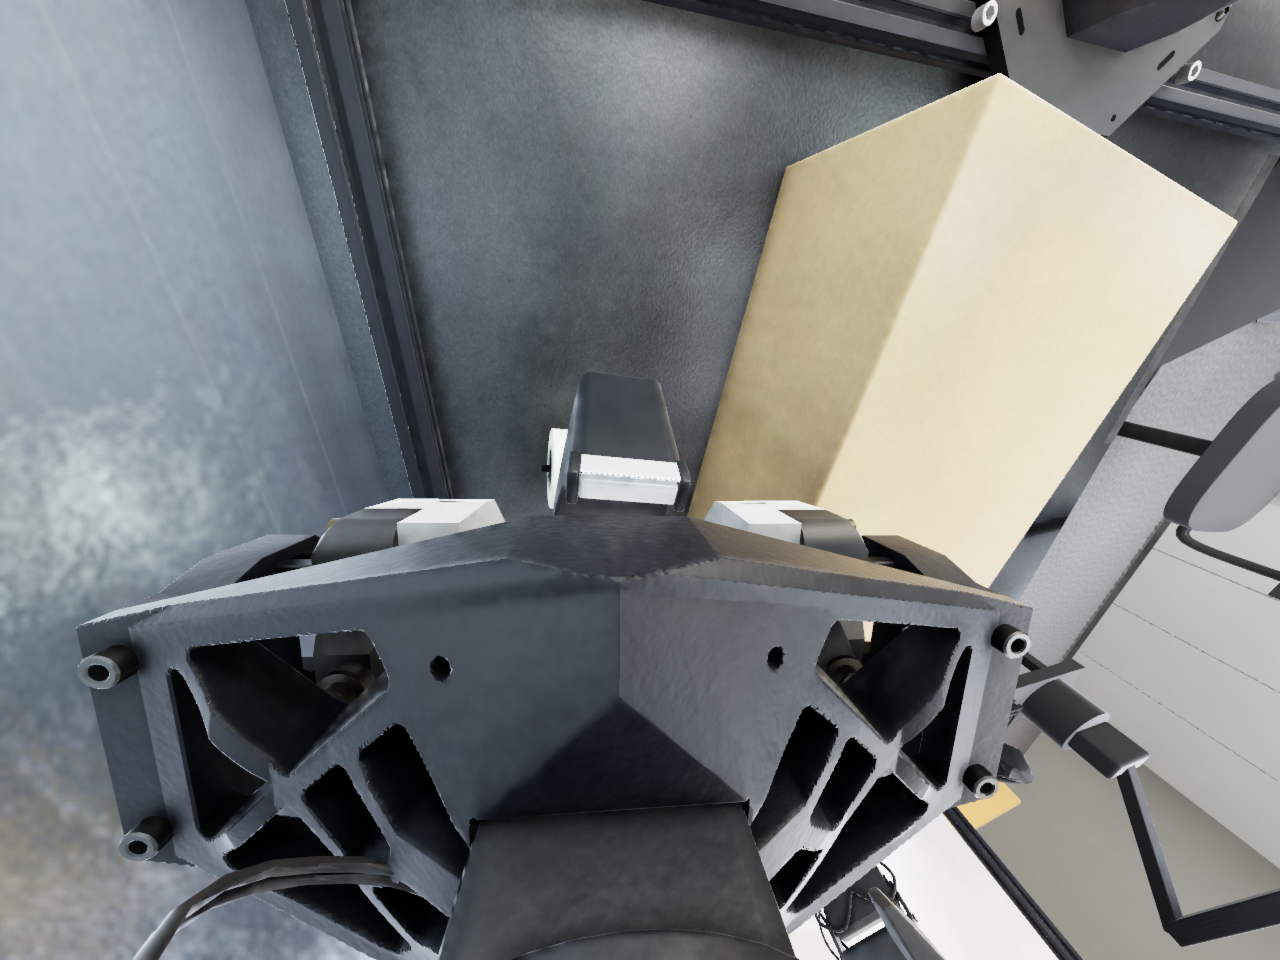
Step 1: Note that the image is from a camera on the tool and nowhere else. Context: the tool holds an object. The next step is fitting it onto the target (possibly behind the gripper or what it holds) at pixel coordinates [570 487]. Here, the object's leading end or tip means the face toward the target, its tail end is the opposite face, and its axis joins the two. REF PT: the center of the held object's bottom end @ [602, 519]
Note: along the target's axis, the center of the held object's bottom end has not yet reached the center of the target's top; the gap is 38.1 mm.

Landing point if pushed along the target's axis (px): [590, 485]
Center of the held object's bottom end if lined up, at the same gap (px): [578, 521]

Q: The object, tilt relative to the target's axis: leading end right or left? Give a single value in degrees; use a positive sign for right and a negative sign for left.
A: 12

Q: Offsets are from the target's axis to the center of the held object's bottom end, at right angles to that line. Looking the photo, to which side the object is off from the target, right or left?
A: Right

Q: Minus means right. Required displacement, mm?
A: 11.4 mm

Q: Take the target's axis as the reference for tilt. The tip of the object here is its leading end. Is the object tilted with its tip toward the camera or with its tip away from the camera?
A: It's tilted 8° with its tip toward the camera.

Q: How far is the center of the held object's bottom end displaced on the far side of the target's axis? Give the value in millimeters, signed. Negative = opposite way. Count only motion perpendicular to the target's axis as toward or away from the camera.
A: 3.0

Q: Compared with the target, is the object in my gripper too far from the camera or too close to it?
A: It's too far from the camera.
